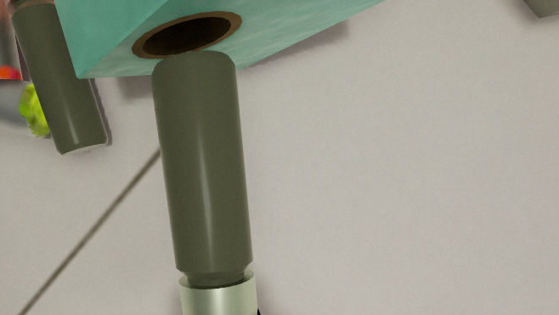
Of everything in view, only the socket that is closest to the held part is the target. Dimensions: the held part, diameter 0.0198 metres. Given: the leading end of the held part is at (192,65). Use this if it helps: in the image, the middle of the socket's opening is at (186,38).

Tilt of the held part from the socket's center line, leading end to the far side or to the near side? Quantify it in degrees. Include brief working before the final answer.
If it were straight, the held part would be seen about 77° from end-on
It's seen about 73° from end-on
Its rear end leans 77 - 73 = 4° to the near side, so its leading end points to the far side
Final answer: far side, 4 deg

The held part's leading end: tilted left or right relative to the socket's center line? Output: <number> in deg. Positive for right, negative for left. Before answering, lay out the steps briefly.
Leading end at (192,65)
50 mm back along its center line: (215,273)
If it were straight, that would be at (236,266)
The difference has a component of 21.3 px left
At about 3.84 px/mm, that's 21.3 / 3.84 = 5.5 mm
Its rear end leans asin(5.5 / 50) = 6° that way, so its leading end points right
Final answer: 6
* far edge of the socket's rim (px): (189,51)
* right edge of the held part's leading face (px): (234,58)
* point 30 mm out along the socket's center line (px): (215,169)
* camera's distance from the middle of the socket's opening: 9.2 cm
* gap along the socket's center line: 5.8 mm
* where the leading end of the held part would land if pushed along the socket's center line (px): (186,37)
